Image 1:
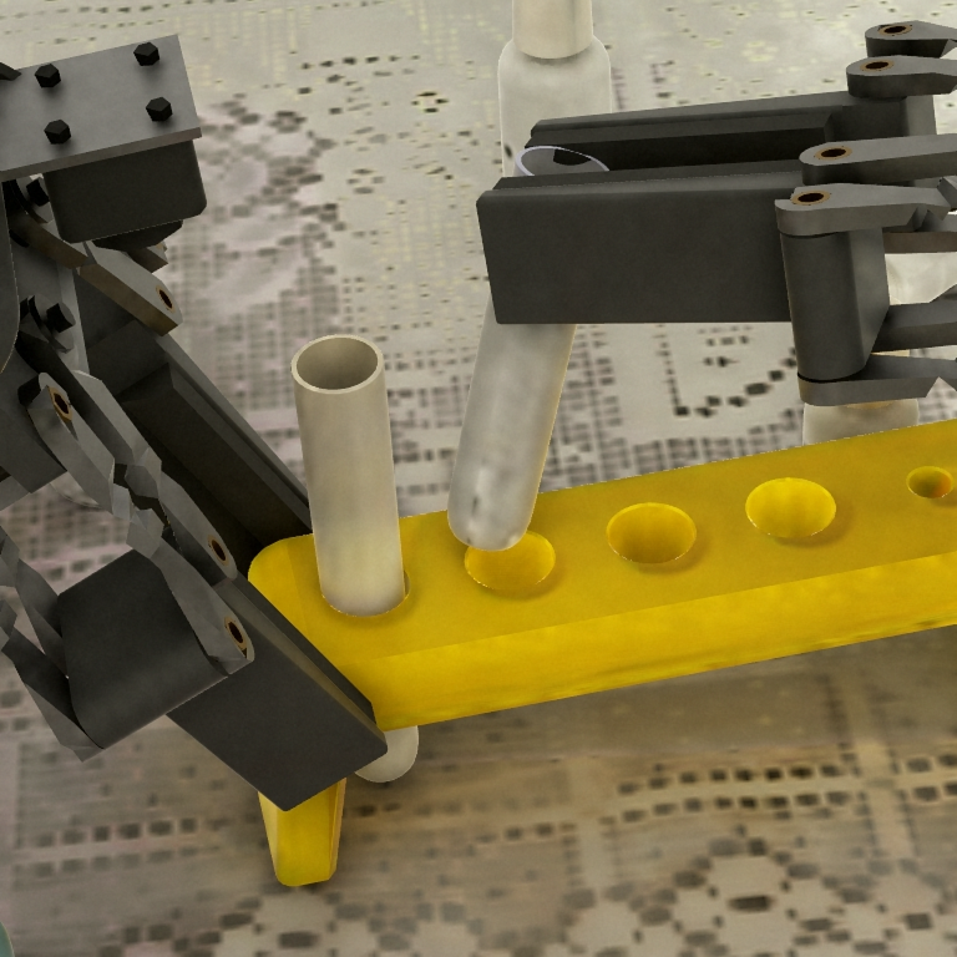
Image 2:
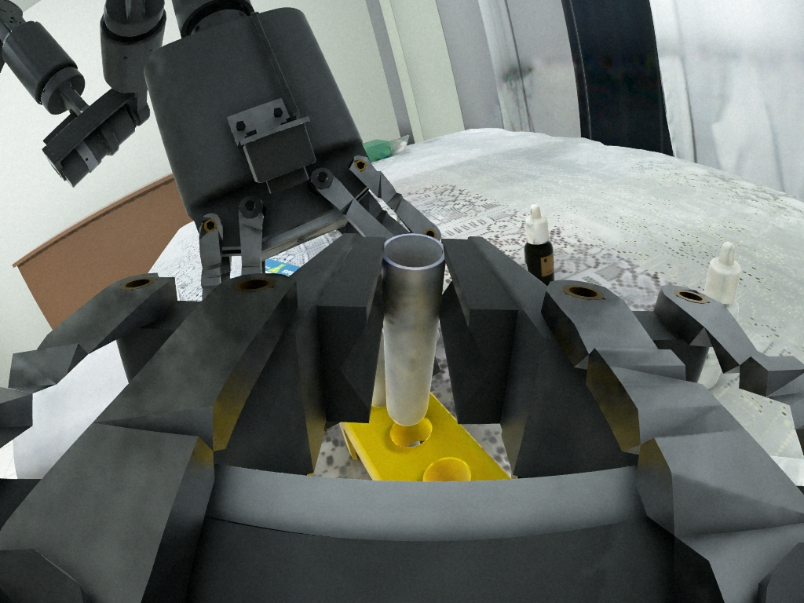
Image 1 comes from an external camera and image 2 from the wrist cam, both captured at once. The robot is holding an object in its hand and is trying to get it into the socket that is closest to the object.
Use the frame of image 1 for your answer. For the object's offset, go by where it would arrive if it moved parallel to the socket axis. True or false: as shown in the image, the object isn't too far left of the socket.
False
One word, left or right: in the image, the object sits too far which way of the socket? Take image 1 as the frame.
left
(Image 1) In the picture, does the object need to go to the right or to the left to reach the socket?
It needs to go to the right.
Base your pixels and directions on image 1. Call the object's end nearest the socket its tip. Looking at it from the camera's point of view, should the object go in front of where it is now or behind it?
front
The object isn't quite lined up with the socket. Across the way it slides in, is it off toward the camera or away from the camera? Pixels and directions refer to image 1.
away
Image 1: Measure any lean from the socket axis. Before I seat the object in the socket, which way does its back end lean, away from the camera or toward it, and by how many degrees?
Away from the camera, by 11 degrees.
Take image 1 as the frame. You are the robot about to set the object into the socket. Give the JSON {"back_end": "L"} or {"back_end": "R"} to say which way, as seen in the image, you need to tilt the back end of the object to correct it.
{"back_end": "L"}
